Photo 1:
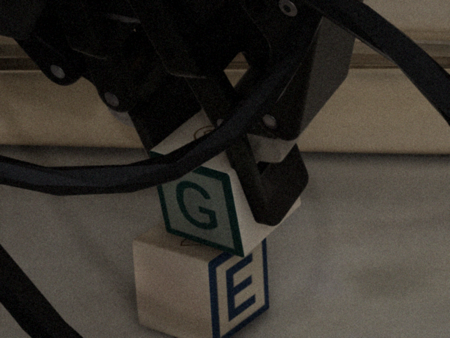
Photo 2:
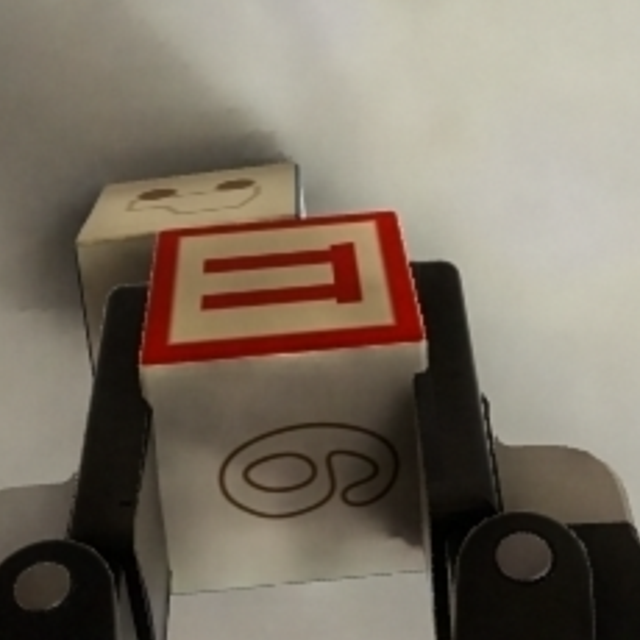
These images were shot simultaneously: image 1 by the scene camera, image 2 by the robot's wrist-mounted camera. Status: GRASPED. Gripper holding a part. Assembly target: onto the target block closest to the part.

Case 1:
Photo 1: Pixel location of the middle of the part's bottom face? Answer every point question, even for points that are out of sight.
(234, 219)
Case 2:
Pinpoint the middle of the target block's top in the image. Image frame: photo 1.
(198, 231)
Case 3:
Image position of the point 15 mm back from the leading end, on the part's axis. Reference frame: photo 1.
(226, 178)
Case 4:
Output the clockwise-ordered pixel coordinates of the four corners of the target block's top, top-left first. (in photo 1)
(129, 239), (188, 202), (267, 223), (209, 263)
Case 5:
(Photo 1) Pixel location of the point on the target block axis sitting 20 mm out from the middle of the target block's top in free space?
(194, 172)
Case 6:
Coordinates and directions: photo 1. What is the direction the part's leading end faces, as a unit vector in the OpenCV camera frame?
[0.16, 0.82, 0.55]
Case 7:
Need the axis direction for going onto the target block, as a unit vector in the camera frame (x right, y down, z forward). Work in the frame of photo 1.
[0.05, 0.91, 0.41]
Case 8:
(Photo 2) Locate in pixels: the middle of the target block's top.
(200, 337)
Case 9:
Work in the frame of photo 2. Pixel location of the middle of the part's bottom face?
(286, 323)
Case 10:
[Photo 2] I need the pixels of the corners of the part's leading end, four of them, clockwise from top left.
(156, 227), (397, 207), (408, 412), (179, 433)
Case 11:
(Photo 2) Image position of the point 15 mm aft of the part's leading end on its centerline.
(289, 391)
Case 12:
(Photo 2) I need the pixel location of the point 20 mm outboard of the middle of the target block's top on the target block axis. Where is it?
(188, 400)
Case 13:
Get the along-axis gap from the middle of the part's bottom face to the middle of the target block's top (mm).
6
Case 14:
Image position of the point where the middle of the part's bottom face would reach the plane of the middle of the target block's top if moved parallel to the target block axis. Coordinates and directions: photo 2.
(286, 306)
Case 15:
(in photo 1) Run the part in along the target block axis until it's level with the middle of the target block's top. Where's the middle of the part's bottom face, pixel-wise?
(235, 236)
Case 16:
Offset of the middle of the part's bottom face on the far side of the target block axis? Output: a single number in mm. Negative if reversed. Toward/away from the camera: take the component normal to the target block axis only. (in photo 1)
-5
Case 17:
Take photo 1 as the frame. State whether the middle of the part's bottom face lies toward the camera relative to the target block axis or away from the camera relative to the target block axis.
toward
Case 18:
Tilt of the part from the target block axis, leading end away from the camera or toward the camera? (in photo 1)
away
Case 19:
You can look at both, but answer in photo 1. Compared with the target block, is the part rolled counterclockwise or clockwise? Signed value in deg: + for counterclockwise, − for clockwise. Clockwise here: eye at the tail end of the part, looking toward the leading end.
-2.6
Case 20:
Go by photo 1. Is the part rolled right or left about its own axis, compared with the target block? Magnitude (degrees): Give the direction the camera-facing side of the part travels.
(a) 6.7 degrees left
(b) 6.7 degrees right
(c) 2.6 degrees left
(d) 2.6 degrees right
c
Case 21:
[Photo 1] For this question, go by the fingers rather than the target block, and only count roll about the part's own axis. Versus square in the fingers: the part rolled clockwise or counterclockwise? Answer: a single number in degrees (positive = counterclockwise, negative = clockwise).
0.2
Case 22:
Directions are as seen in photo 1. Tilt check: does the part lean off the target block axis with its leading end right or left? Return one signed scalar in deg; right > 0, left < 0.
6.3
